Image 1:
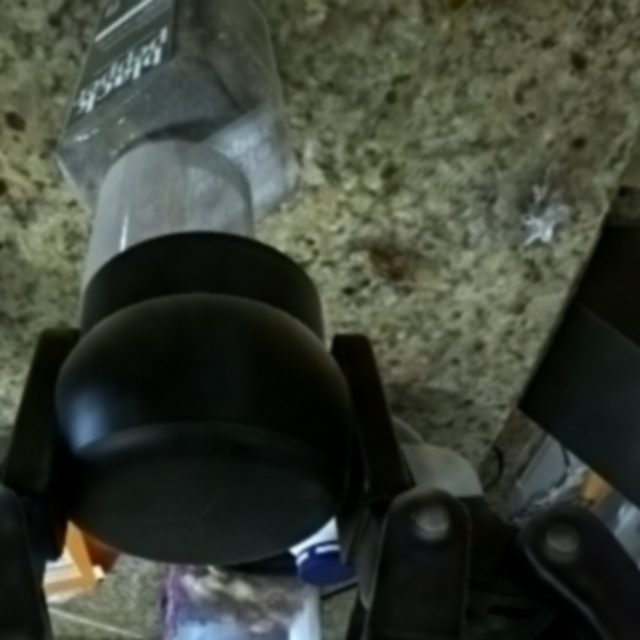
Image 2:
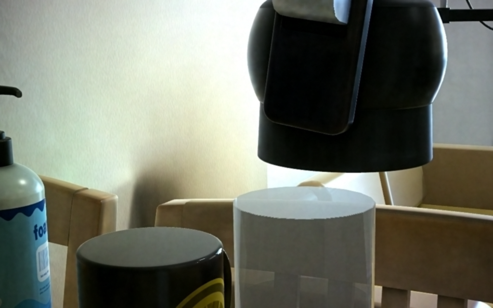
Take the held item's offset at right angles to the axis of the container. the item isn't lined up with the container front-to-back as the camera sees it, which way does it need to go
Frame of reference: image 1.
back, away from the camera

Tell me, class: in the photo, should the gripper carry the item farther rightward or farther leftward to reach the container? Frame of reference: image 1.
It should carry it farther leftward.

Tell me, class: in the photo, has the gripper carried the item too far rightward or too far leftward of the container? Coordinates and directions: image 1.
It has carried it too far rightward.
